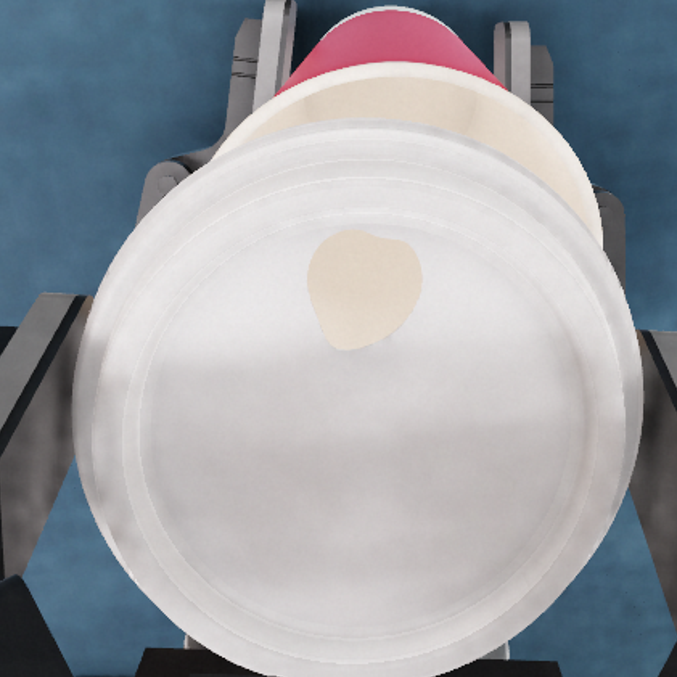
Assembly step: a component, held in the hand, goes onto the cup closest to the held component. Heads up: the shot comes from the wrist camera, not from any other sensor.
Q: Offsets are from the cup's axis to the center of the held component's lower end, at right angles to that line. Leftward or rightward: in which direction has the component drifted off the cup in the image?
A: Leftward
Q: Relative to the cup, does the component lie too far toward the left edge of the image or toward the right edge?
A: It lies too far toward the left edge.
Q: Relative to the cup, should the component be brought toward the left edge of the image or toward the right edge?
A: It should be brought toward the right edge.
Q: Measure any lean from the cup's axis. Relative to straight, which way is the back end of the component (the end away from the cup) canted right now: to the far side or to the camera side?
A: Camera side
